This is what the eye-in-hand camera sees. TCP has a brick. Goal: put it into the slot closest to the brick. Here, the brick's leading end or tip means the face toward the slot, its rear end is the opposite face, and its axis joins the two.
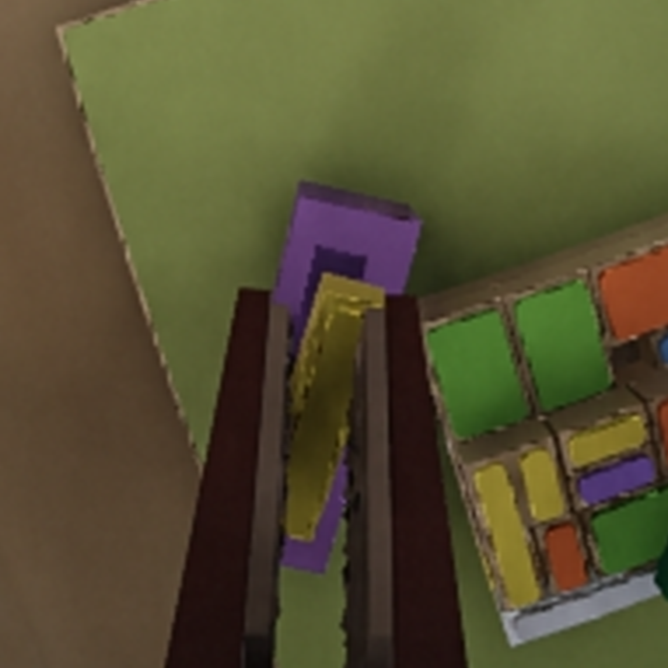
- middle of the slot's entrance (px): (318, 343)
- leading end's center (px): (317, 395)
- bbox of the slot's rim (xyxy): [270, 245, 367, 435]
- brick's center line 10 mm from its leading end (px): (318, 424)
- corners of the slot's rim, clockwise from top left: (316, 245), (367, 257), (320, 435), (270, 424)
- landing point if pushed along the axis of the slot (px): (313, 313)
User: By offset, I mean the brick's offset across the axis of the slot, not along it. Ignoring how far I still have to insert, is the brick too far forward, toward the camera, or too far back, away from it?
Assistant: It's too far forward.
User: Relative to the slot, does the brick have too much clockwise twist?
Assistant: Yes.
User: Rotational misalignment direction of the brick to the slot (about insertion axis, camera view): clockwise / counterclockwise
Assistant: clockwise
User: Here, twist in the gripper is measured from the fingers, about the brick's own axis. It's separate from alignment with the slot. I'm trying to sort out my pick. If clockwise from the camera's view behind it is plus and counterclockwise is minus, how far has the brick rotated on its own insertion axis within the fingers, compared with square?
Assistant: 13°
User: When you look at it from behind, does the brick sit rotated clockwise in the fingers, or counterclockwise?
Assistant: clockwise
